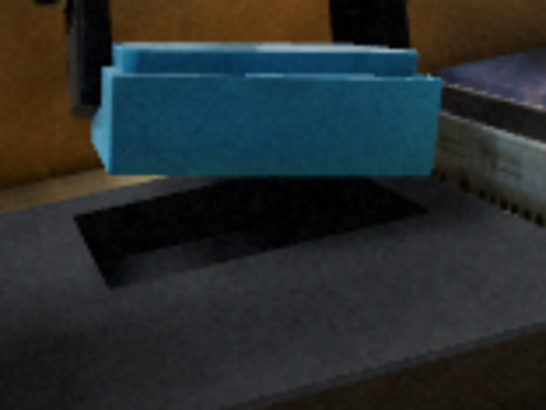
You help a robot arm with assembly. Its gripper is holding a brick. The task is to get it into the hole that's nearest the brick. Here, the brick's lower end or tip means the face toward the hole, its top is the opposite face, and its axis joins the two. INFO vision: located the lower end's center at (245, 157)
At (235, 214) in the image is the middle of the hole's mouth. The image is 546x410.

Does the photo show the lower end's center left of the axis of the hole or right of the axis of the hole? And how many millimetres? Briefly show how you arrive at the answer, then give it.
Lower end at (245, 157), hole at (235, 214)
Gap along the axis ≈ 13.5 mm
Pushed straight in, it lands at (249, 213)
Its miss has a component of 14.5 px right
Scale that way ≈ 4.62 px/mm
Offset = 14.5 / 4.62 = 3.1 mm
=> right, 3.1 mm

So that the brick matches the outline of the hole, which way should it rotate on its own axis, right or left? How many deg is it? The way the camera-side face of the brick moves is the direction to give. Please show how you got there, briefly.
Across its lower end, its midline runs from (99, 156) to (387, 157)
Matched to the hole, that would run from (102, 160) to (377, 154)
So it's rolled about 7° left
=> right, 7 degrees

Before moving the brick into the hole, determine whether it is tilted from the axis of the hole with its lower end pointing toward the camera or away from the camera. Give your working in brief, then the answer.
If it were straight, the brick would be seen about 69° from end-on
It's seen about 78° from end-on
Its top leans 78 - 69 = 9° away from the camera, so its lower end points toward the camera
=> toward

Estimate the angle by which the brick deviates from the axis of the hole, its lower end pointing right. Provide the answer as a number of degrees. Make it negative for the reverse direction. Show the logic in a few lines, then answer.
Lower end at (245, 157)
20 mm back along its center line: (251, 65)
If it were straight, that would be at (237, 68)
The difference has a component of 14.6 px right
At about 4.95 px/mm, that's 14.6 / 4.95 = 2.9 mm
Its top leans asin(2.9 / 20) = 8° that way, so its lower end points left
=> -8

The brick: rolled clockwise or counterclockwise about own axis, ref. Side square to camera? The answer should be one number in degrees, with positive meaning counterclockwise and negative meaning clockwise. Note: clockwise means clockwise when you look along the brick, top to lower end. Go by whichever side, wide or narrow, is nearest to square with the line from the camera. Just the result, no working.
20
